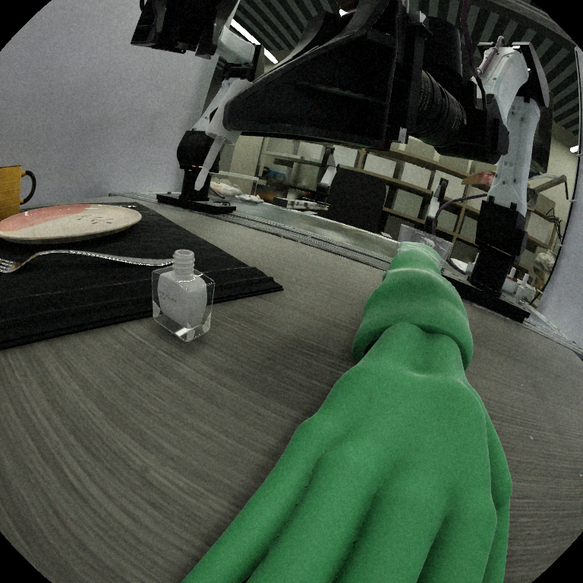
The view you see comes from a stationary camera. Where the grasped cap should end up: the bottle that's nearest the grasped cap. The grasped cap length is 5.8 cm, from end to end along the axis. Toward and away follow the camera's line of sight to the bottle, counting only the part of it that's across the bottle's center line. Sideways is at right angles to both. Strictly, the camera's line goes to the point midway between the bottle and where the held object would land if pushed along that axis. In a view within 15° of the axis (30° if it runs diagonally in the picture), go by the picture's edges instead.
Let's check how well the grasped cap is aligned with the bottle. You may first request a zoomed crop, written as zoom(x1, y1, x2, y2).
zoom(100, 130, 300, 330)
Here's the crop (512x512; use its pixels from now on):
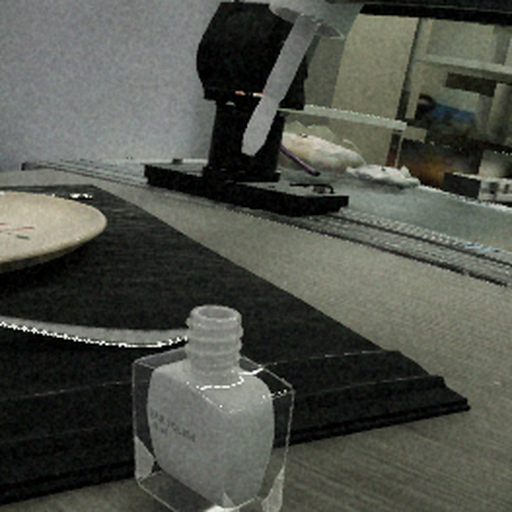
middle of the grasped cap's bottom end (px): x=247, y=154
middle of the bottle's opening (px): x=215, y=312
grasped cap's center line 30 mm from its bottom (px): x=314, y=9
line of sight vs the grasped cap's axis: 88°
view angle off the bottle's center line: 73°
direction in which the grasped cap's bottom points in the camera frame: [-0.42, 0.87, 0.25]
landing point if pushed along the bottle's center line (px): x=226, y=315
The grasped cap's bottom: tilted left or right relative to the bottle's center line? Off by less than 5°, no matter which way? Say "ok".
left
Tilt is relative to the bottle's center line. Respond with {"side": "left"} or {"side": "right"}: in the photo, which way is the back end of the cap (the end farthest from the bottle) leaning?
{"side": "right"}
